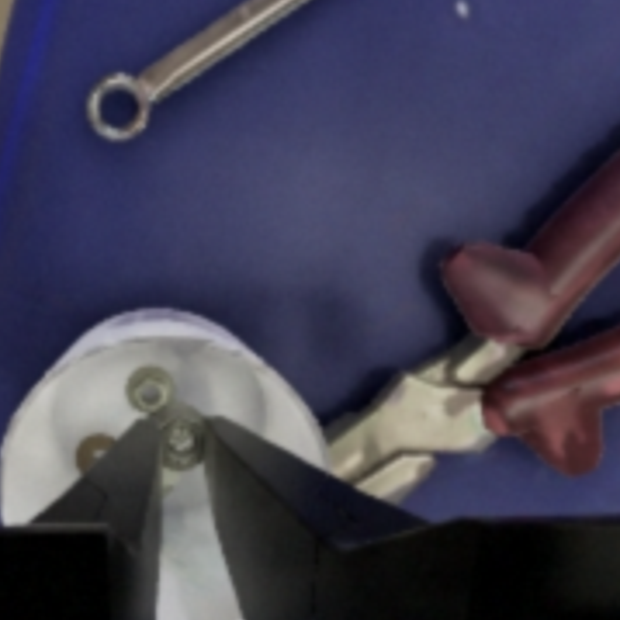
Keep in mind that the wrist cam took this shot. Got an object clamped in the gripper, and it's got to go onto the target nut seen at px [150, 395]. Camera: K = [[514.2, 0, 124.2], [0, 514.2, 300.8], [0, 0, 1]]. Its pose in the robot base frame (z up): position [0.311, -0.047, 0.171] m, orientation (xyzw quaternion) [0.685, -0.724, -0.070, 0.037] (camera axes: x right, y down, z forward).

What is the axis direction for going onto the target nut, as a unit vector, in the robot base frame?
[0.00, 0.00, -1.00]
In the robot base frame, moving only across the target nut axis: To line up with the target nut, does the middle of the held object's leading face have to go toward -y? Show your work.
Move to the right ≈ -5.9 mm, along [0.03, -1.00, 0.00]
Move away from the viewer ≈ 0.6 mm, along [-1.00, -0.03, 0.00]
y: -5.9 × -1.0 + 0.6 × -0.03 = 5.9 mm
Answer: No
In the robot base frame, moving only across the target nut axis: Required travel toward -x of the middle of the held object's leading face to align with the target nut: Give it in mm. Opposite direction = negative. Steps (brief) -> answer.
Move to the right ≈ -5.9 mm, along [0.03, -1.00, 0.00]
Move away from the viewer ≈ 0.6 mm, along [-1.00, -0.03, 0.00]
x: -5.9 × 0.03 + 0.6 × -1.0 = -0.8 mm
Answer: 0.8
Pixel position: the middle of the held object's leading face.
(178, 436)
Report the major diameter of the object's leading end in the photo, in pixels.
67 px
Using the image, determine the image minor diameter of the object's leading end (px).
65 px
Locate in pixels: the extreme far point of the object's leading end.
(182, 470)
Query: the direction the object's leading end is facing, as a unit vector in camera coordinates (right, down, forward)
[0.01, 0.09, 1.00]
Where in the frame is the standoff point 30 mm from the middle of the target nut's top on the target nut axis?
(151, 442)
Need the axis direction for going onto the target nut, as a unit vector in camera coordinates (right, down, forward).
[0.04, -0.15, 0.99]
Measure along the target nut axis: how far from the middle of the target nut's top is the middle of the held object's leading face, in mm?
Unclear at this size: about 21 to 36 mm. A closer look would settle it.
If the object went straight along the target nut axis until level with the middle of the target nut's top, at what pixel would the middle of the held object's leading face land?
(172, 391)
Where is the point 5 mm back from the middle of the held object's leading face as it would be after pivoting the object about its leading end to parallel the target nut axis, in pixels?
(180, 446)
